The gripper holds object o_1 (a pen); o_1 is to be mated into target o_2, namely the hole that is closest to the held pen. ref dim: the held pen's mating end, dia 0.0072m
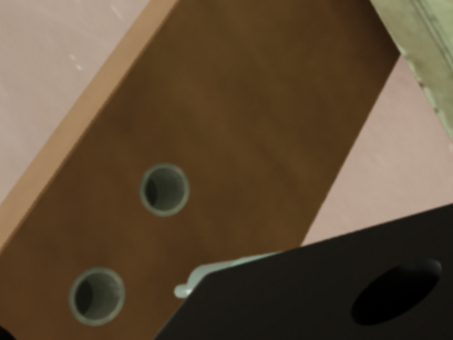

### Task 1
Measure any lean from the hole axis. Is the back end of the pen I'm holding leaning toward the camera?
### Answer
No.

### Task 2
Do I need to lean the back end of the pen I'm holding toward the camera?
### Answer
Yes.

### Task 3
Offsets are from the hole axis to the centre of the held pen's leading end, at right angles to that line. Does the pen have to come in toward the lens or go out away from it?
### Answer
in

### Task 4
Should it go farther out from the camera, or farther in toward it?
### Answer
Farther in toward the camera, 2.7 mm.
